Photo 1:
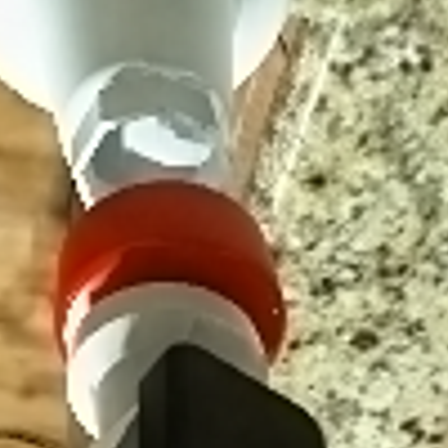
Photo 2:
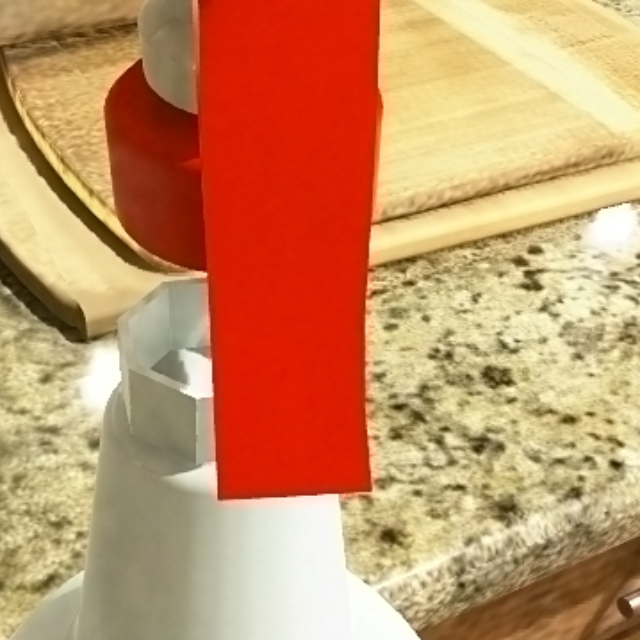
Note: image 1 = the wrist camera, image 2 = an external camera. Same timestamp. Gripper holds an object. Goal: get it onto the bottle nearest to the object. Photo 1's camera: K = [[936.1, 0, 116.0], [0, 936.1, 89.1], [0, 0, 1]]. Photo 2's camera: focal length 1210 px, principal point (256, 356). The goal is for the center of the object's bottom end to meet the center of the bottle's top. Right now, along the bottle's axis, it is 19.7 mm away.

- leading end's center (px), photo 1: (164, 273)
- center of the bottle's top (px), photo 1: (153, 176)
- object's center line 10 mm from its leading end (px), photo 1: (168, 315)
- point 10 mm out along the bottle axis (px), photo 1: (158, 211)
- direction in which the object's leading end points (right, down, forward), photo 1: [-0.01, -0.41, 0.91]
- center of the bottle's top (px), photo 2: (217, 332)
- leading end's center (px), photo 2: (245, 192)
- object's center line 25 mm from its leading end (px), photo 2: (240, 8)
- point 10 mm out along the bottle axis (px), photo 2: (217, 270)
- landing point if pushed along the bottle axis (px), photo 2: (242, 318)
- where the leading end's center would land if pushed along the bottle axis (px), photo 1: (154, 198)

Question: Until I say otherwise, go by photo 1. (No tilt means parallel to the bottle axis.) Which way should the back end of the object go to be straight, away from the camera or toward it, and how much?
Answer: Away from the camera, 4.6 degrees.

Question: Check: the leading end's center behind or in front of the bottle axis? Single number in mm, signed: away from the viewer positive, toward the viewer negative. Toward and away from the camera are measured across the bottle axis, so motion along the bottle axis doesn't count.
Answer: 4.7

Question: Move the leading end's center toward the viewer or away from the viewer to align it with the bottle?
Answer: toward

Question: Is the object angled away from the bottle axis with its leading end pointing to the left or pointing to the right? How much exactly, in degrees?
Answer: right, 1.0°

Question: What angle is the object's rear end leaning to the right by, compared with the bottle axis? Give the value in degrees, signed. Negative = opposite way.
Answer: -1.0
